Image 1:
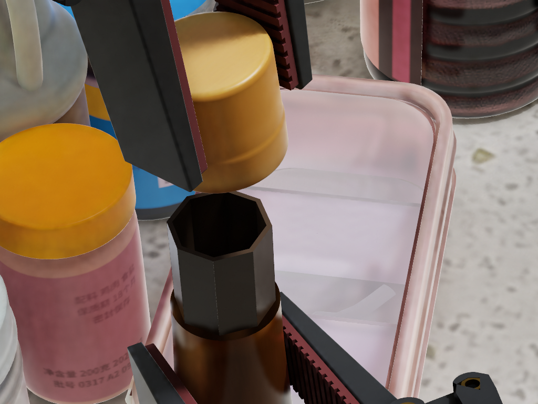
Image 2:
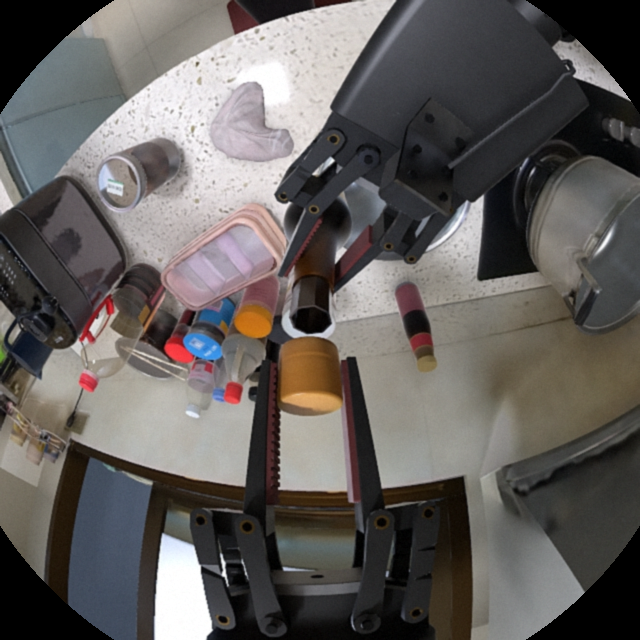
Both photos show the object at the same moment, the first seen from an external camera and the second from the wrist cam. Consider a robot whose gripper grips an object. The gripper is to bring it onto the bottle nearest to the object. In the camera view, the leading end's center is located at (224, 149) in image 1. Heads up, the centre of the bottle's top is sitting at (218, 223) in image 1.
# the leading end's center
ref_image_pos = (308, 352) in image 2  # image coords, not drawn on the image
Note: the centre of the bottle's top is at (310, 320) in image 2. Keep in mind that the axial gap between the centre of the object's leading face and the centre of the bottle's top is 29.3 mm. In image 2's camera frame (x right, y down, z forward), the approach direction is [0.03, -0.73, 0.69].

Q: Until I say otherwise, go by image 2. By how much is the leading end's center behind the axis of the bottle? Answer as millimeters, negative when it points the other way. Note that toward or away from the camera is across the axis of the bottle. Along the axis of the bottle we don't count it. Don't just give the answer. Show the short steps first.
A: Image 2: leading end at (308, 352), bottle at (310, 320)
Image 1: leading end at (224, 149), bottle at (218, 223)
Let g be the gap along the axis, d the offset away from image 2's camera, and s the offset to the right in image 2
s ≈ 0.3 mm
In image 2 it looks 18.1 mm out along the axis: 0.73 g + 0.68 d = 18.1
In image 1 it looks 3.1 mm across the axis (right is positive): -0.67 d - 0.74 s = 3.1
Solving: g = 29.4 mm, d = -5.0 mm
Answer: -5.0
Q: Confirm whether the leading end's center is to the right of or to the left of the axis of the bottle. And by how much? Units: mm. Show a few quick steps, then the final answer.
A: Leading end at (308, 352), bottle at (310, 320)
Gap along the axis ≈ 29.3 mm
Pushed straight on, it lands at (311, 315)
Its miss has a component of 0.5 px to the right
Scale that way ≈ 1.55 px/mm
Offset = 0.5 / 1.55 = 0.3 mm
Answer: right, 0.3 mm
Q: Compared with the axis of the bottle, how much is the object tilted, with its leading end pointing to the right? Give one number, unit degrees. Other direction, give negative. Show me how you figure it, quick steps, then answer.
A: Leading end at (308, 352)
30 mm back along its center line: (310, 402)
If it were straight, that would be at (305, 401)
The difference has a component of 4.7 px to the right
At about 2.0 px/mm, that's 4.7 / 2.0 = 2.4 mm
Its tail end leans asin(2.4 / 30) = 5° that way, so its leading end points to the left
Answer: -5
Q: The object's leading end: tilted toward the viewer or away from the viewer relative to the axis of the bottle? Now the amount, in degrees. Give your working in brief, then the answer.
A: Leading end at (308, 352)
30 mm back along its center line: (310, 402)
If it were straight, that would be at (305, 401)
The difference has a component of 1.7 px away from the viewer
At about 0.84 px/mm, that's 1.7 / 0.84 = 2.0 mm
Its tail end leans asin(2.0 / 30) = 4° that way, so its leading end points toward the viewer
Answer: toward, 4 degrees
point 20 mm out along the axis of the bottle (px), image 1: (214, 167)
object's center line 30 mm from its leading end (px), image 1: (205, 59)
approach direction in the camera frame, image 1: [0.04, 0.73, 0.68]
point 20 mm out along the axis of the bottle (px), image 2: (308, 345)
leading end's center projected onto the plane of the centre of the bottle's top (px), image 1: (231, 232)
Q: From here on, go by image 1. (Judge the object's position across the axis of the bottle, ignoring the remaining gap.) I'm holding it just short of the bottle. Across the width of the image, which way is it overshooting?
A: To the right.
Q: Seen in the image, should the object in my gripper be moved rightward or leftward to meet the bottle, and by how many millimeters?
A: Leftward, 3.1 mm
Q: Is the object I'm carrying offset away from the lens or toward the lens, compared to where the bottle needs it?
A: It's offset toward the lens.
